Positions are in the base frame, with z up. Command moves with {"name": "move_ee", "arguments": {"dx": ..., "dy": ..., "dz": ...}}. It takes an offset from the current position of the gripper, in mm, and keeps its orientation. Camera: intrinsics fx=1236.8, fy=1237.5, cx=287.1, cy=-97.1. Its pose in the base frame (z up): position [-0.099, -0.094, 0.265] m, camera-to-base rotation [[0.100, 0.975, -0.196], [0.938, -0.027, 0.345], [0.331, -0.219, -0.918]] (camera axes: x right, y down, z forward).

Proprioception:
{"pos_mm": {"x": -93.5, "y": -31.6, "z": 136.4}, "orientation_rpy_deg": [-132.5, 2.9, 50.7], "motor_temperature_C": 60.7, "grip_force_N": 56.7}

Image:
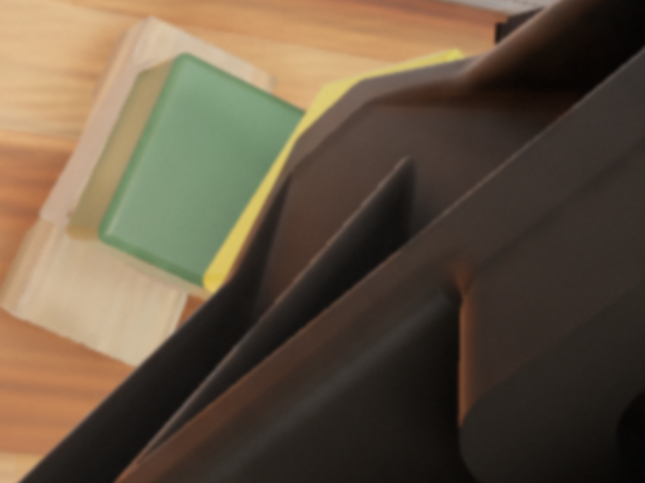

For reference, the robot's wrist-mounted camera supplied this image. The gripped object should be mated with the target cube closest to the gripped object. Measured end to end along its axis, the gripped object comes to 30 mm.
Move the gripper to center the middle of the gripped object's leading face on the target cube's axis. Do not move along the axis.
{"name": "move_ee", "arguments": {"dx": -8.6, "dy": -4.8, "dz": 0.0}}
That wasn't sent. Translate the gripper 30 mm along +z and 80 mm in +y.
{"name": "move_ee", "arguments": {"dx": 0.0, "dy": 80.0, "dz": 30.0}}
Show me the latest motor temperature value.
60.7 C
